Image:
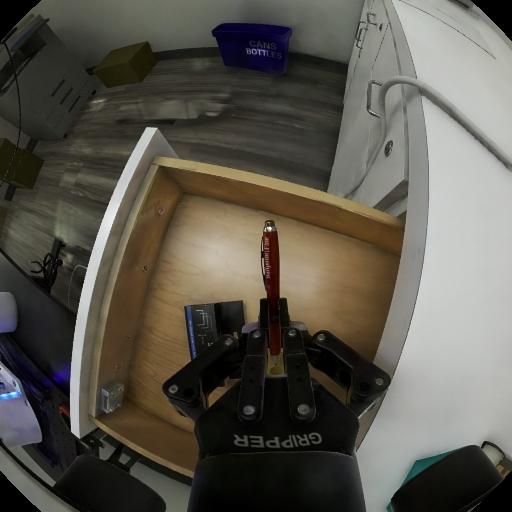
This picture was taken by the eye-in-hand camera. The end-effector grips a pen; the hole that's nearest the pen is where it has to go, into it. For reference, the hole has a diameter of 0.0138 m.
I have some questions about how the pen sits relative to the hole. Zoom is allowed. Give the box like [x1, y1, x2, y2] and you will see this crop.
[230, 310, 330, 410]
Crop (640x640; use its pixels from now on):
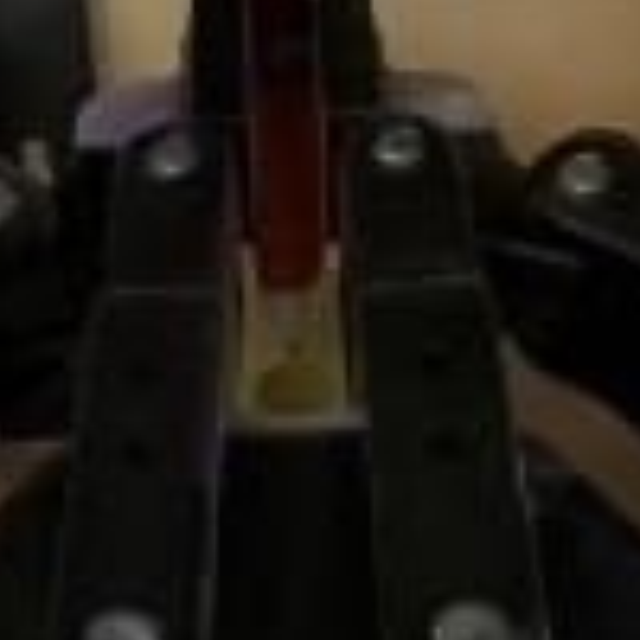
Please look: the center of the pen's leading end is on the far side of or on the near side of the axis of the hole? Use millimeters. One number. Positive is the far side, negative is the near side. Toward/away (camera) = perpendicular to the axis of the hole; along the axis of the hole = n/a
2.0
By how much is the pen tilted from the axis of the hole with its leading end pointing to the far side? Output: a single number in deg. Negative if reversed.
-14
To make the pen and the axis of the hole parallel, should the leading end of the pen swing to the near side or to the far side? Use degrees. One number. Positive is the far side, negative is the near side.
14
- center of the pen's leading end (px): [292, 351]
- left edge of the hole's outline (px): [251, 398]
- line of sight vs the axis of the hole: 35°
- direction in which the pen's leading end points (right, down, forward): [0.06, 0.97, 0.22]
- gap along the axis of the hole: 8.9 mm
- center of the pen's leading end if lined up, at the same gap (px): [294, 362]
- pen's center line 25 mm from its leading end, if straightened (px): [285, 246]
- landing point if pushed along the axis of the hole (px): [294, 384]
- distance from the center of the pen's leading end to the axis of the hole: 2.0 mm
